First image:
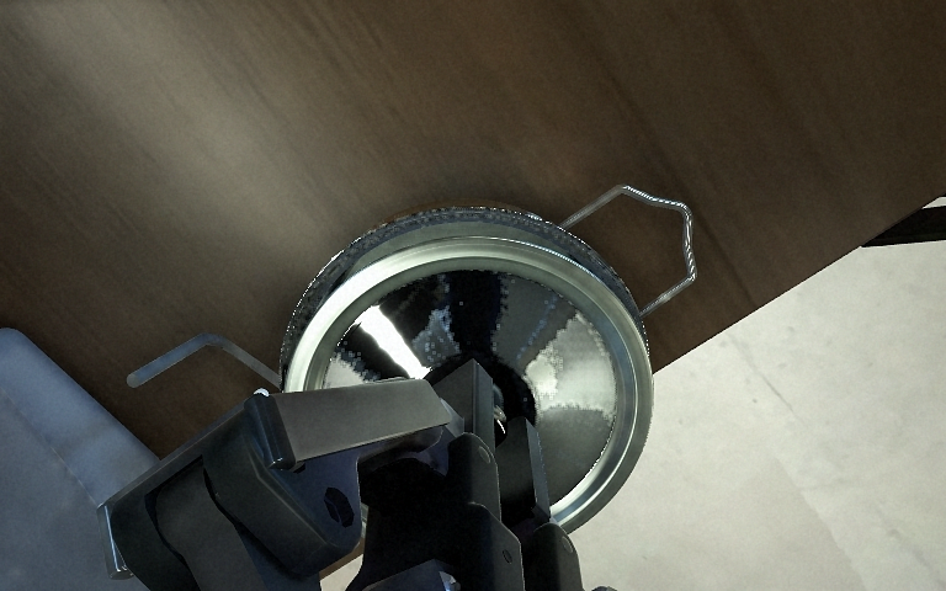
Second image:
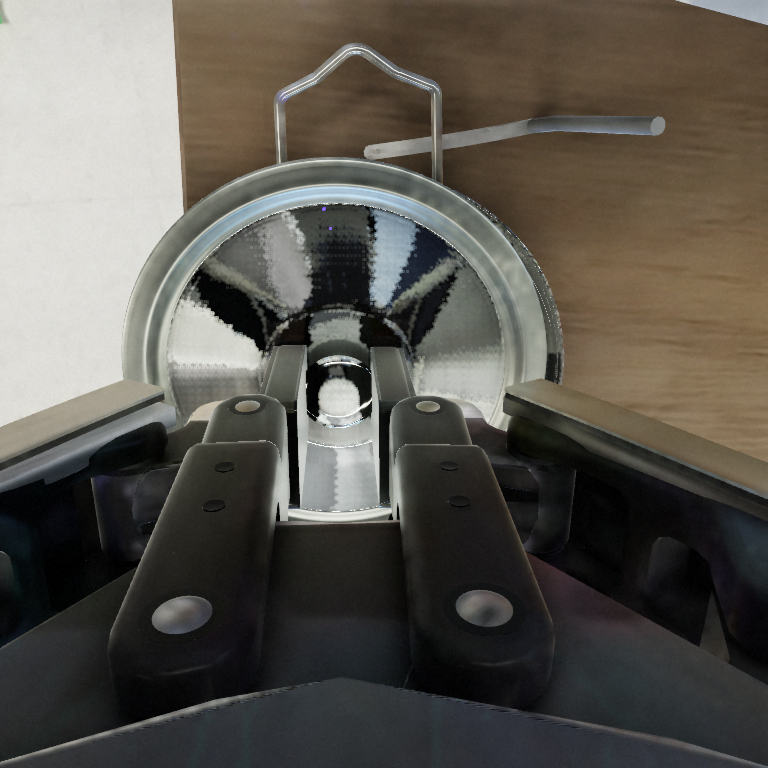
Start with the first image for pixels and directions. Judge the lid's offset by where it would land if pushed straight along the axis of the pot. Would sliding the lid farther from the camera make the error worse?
Yes

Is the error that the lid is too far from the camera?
Yes
